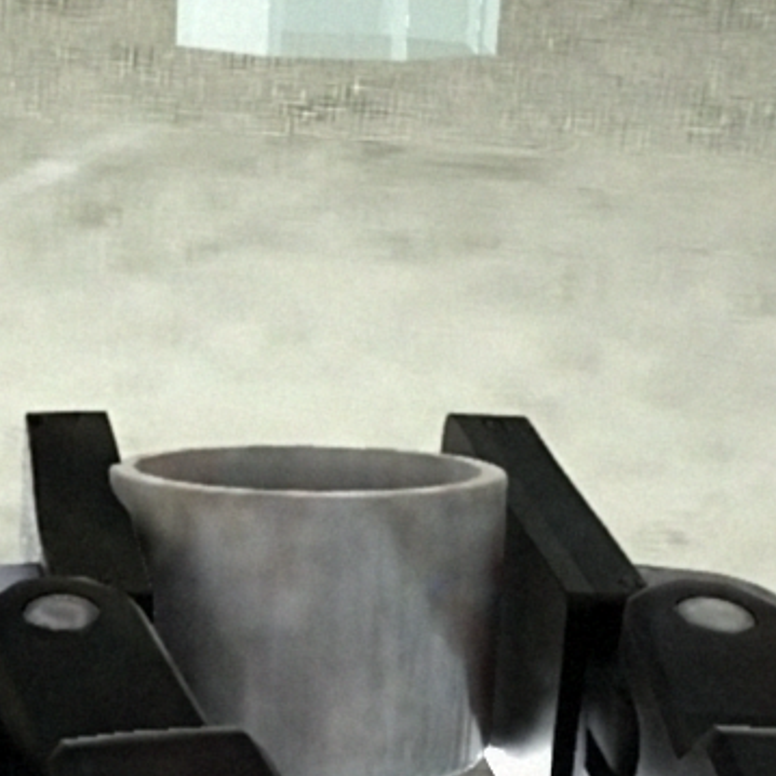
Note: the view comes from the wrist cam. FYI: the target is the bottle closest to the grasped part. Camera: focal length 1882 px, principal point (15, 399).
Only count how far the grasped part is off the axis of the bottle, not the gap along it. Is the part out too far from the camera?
No
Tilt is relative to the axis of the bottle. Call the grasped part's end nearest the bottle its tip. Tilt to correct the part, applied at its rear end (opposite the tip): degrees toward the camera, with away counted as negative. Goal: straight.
-10°
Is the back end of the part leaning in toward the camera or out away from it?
toward
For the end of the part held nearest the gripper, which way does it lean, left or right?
right
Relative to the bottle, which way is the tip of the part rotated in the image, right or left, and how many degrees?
Left, 2 degrees
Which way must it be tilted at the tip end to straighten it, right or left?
right
